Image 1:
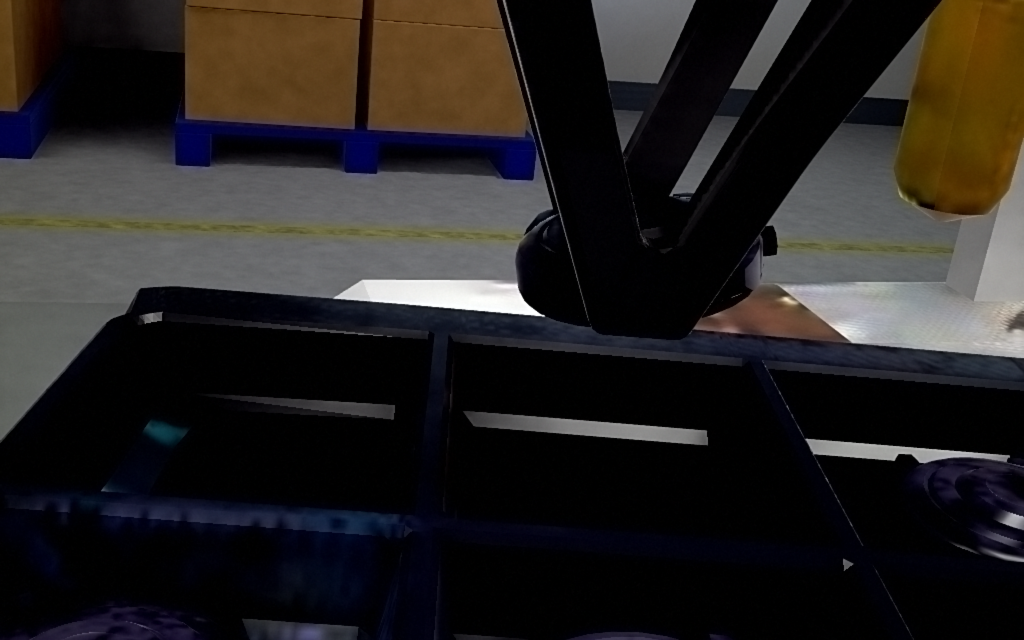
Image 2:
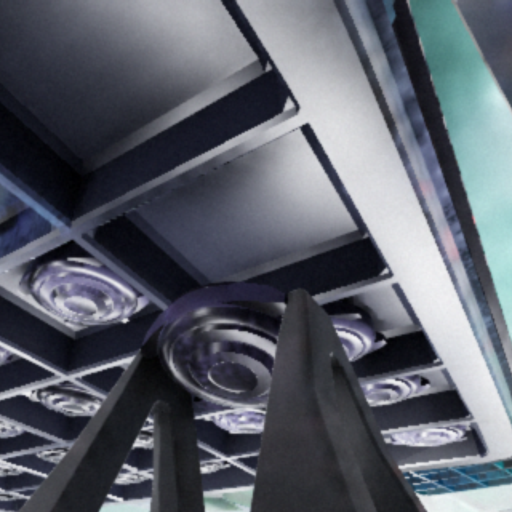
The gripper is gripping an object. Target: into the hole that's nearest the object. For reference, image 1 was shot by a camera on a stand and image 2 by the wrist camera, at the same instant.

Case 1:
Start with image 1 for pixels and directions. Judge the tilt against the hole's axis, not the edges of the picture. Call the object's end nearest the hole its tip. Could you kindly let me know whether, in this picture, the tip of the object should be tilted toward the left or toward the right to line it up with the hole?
The tip should be tilted toward the left.
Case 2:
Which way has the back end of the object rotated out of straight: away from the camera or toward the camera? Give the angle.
Toward the camera, 2.5°
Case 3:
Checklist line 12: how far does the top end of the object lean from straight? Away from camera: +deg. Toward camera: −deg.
-2.5°
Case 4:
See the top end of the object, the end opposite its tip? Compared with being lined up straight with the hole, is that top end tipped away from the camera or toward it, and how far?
Toward the camera, 2.5 degrees.
